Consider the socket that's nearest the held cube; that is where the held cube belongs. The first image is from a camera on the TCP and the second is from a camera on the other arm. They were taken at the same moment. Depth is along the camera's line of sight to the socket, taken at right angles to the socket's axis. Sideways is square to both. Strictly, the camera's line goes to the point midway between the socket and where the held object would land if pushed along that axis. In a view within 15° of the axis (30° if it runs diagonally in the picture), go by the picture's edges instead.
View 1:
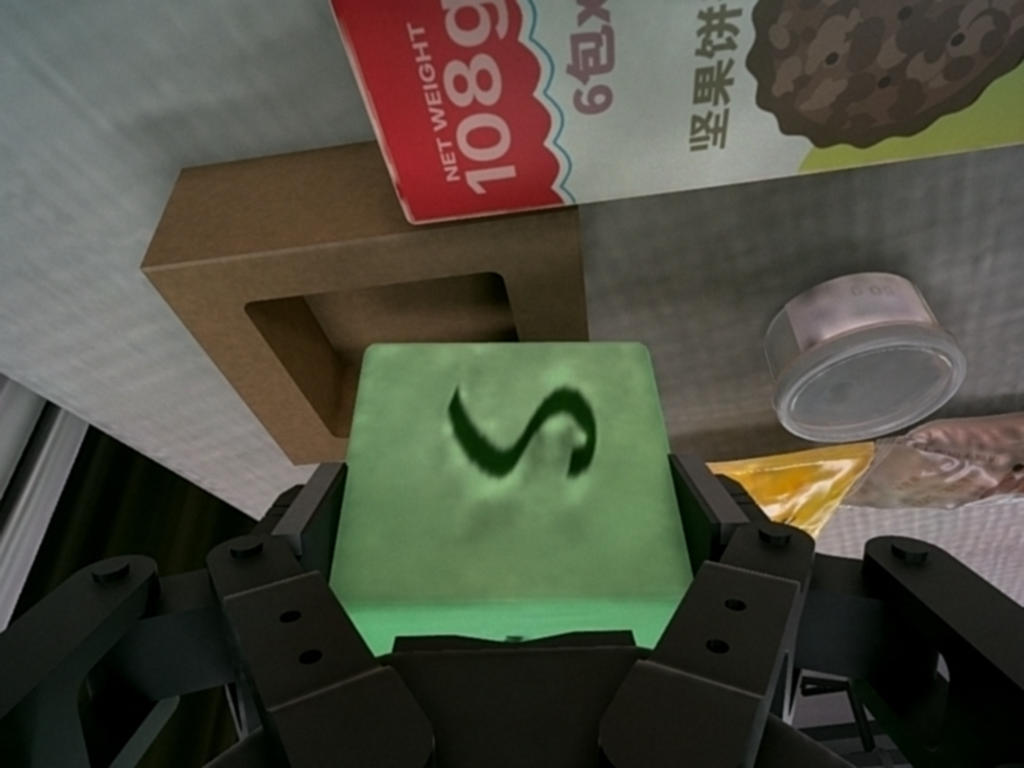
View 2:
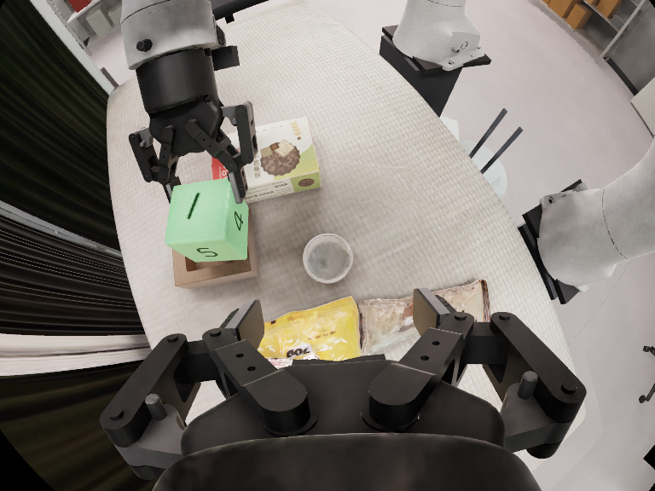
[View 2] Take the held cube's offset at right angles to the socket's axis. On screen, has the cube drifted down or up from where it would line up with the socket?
Up

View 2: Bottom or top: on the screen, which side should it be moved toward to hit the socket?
bottom

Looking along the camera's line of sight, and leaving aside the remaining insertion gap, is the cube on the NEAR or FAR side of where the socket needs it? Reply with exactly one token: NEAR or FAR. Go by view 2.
NEAR

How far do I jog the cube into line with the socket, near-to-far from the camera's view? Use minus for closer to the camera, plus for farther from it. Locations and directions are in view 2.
+25.2 mm

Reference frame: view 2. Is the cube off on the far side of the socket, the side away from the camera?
No

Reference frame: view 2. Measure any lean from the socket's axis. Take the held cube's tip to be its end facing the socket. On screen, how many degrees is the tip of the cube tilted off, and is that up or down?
3.6°, down

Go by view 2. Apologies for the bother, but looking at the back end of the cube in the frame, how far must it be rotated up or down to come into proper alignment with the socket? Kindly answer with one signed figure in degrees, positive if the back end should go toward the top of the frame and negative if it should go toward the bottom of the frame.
-3.6°

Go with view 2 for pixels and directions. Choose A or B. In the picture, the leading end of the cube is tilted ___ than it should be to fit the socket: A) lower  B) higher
A

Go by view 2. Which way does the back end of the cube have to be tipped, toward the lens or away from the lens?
Toward the lens

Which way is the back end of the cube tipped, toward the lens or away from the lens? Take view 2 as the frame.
Away from the lens

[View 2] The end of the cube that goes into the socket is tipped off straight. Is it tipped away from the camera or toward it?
toward

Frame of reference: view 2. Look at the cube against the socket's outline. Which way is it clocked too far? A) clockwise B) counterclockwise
A
